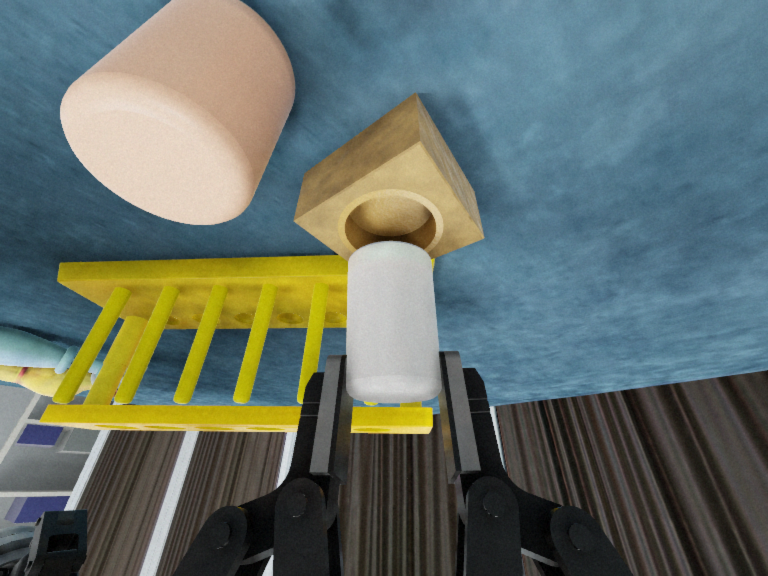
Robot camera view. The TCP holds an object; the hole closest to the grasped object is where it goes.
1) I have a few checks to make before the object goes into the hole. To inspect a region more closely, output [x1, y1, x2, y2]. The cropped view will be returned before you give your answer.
[230, 120, 530, 420]
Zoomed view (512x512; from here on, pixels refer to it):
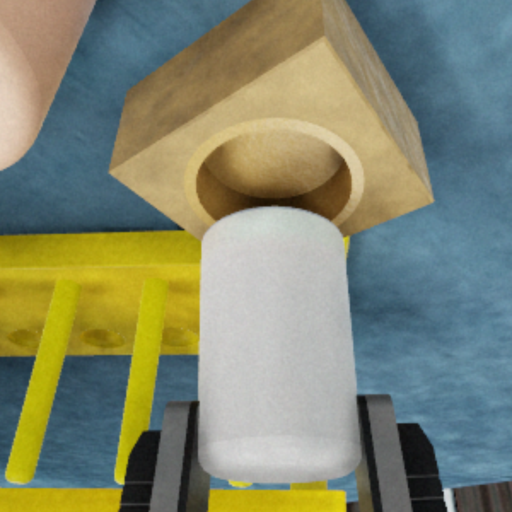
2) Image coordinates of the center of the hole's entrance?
[273, 190]
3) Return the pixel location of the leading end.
[272, 247]
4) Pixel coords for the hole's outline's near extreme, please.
[273, 128]
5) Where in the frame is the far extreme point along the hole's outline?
[273, 238]
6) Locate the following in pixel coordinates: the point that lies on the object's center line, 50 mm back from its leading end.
[276, 449]
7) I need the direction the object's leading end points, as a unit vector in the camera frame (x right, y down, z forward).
[-0.01, -0.89, 0.46]
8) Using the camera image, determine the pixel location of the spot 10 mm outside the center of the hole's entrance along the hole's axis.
[273, 223]
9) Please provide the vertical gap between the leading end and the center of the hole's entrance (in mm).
5.5 mm
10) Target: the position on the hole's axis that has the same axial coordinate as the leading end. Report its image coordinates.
[273, 208]
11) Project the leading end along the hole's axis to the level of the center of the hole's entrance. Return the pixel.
[272, 230]
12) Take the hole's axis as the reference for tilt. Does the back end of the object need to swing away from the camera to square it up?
No
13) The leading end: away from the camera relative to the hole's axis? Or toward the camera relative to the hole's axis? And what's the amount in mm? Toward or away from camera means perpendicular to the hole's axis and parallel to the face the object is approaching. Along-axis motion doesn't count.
Away, 15.0 mm
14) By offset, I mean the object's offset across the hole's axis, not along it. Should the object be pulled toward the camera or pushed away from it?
pulled
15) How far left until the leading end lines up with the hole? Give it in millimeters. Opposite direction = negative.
-0.3
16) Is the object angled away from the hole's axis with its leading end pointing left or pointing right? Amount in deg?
Left, 0.8 deg
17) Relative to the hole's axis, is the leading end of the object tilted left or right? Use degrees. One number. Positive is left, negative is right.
0.8
